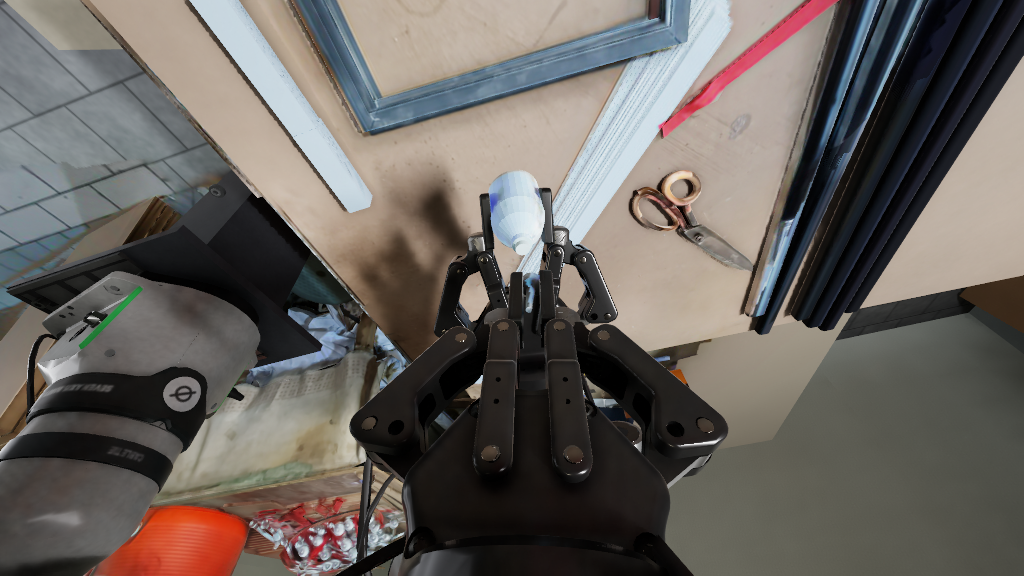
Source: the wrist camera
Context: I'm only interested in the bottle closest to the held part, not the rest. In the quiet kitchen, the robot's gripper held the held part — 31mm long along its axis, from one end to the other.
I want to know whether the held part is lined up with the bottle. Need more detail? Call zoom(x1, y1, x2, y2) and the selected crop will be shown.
zoom(460, 200, 620, 360)
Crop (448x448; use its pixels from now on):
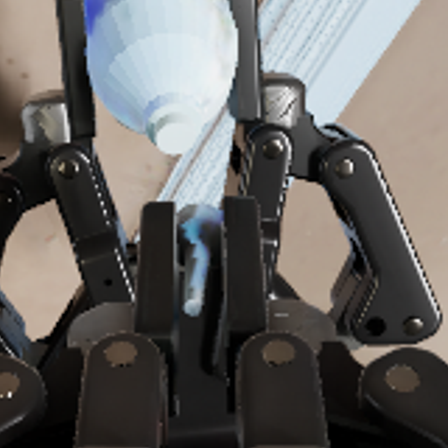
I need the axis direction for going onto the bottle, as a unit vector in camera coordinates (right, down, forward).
[-0.08, -0.70, 0.71]
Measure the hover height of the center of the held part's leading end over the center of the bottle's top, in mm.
30.9 mm
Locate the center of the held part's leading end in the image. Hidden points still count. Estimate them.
(199, 232)
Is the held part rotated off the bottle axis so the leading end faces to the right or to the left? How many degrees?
Right, 6°
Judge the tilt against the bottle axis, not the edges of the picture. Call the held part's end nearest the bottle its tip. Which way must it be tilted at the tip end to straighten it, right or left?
left
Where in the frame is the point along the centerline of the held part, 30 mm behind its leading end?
(191, 300)
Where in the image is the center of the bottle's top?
(176, 138)
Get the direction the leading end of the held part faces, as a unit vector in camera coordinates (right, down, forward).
[0.10, -0.40, 0.91]
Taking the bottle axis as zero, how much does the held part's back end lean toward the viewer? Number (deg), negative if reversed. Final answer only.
22
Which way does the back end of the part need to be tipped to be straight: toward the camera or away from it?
The back end needs to be tipped away from the camera.
